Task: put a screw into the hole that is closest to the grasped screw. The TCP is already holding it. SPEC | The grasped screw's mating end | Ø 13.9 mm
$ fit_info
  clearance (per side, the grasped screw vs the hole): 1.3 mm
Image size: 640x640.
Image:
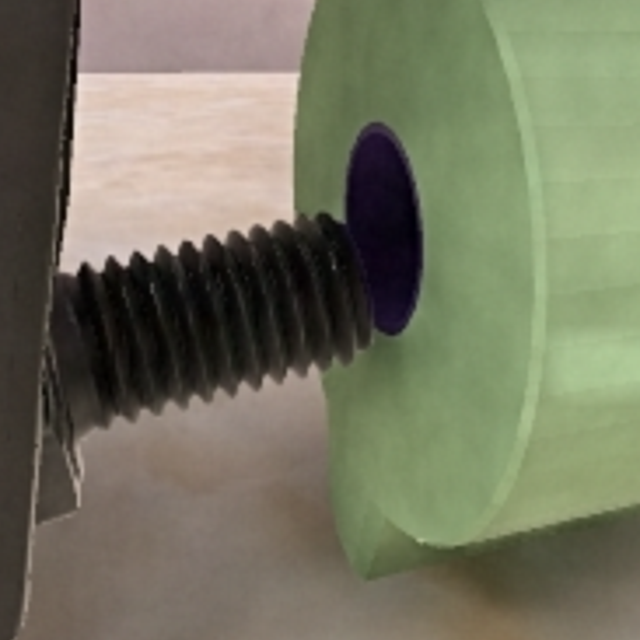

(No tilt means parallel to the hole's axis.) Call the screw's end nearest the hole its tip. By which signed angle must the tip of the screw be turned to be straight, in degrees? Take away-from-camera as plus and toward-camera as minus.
+3.9°

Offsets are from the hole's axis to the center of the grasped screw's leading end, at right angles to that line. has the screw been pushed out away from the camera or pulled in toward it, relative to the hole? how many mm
pushed out away from the camera, 4.7 mm

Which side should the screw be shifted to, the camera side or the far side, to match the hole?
The camera side, 4.7 mm.

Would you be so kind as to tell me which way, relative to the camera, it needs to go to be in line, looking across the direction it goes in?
Toward the camera

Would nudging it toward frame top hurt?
No

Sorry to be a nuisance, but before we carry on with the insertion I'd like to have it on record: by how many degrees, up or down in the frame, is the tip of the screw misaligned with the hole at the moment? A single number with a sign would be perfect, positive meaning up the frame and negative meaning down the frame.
+7.6°
